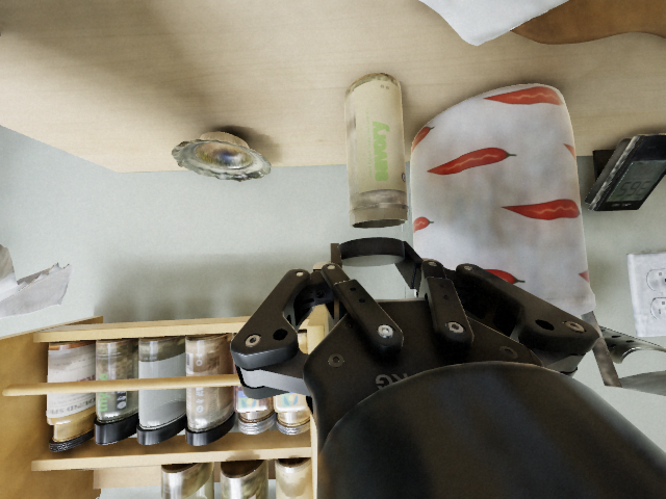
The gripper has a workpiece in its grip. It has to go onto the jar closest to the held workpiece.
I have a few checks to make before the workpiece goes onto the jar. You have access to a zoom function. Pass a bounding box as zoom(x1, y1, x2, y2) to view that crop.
zoom(290, 190, 420, 320)
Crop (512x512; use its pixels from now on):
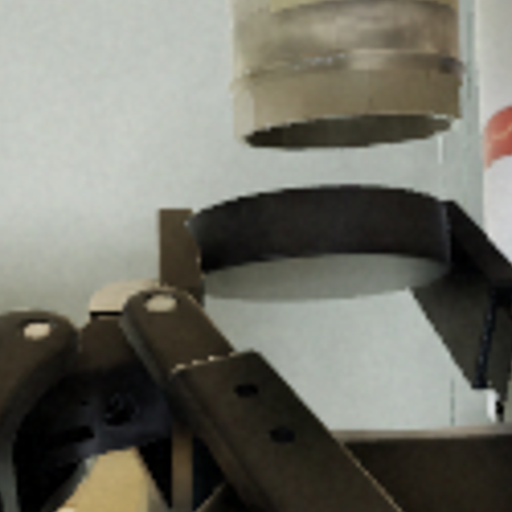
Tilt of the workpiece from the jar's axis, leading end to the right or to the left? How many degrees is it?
2 degrees left
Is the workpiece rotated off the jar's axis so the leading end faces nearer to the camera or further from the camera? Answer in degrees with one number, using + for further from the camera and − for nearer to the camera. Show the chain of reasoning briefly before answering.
If it were straight, the workpiece would be seen about 87° from end-on
It's seen about 76° from end-on
Its rear end leans 87 - 76 = 11° nearer to the camera, so its leading end points further from the camera
Answer: 11
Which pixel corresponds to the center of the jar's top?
(345, 134)
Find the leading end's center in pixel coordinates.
(311, 222)
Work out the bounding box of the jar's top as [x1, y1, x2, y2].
[235, 113, 461, 150]
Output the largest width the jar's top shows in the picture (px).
227
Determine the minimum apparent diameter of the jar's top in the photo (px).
34
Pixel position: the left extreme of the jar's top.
(235, 141)
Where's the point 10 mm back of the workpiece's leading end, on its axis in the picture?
(315, 272)
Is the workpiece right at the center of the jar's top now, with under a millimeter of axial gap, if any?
No
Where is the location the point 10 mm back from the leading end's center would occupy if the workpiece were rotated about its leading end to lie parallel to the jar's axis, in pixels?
(313, 273)
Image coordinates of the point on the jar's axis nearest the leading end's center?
(350, 221)
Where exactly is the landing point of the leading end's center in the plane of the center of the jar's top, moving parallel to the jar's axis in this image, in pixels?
(307, 134)
